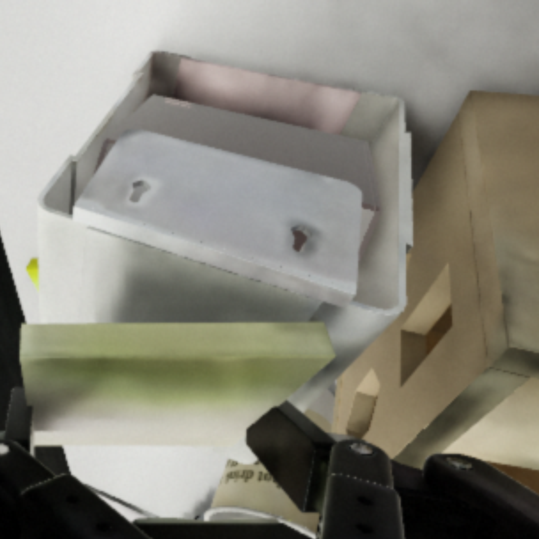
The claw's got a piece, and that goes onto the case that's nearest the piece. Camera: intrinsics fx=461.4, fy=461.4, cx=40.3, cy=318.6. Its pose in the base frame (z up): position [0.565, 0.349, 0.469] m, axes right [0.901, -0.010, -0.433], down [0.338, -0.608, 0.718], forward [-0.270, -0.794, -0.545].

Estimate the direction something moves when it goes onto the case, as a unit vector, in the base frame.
[0.00, 0.00, -1.00]
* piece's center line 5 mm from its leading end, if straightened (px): (141, 394)
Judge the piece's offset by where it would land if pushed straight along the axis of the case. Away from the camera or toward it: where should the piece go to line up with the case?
Away from it
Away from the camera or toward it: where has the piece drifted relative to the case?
Toward it
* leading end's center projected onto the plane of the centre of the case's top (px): (168, 325)
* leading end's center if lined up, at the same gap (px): (147, 417)
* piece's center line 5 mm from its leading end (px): (147, 396)
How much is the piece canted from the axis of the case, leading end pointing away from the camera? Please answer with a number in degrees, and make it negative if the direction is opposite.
-7
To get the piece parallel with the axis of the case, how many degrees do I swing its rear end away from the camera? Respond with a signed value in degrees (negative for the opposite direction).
-7
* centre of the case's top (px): (168, 362)
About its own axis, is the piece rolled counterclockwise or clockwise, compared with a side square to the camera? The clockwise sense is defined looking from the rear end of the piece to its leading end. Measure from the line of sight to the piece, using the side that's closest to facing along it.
clockwise
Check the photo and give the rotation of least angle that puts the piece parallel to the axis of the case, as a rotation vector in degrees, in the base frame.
[-6, -25, 0]
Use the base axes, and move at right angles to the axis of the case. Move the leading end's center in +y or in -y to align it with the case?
-y
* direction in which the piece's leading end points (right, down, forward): [0.01, -0.85, 0.52]
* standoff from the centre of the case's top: 26.0 mm
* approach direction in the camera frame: [0.43, -0.72, 0.55]
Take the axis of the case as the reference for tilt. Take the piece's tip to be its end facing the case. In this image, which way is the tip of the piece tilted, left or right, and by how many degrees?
Left, 25 degrees
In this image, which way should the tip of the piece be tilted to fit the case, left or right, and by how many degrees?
Right, 25 degrees
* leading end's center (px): (146, 382)
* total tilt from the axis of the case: 26 degrees
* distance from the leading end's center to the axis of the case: 22.4 mm
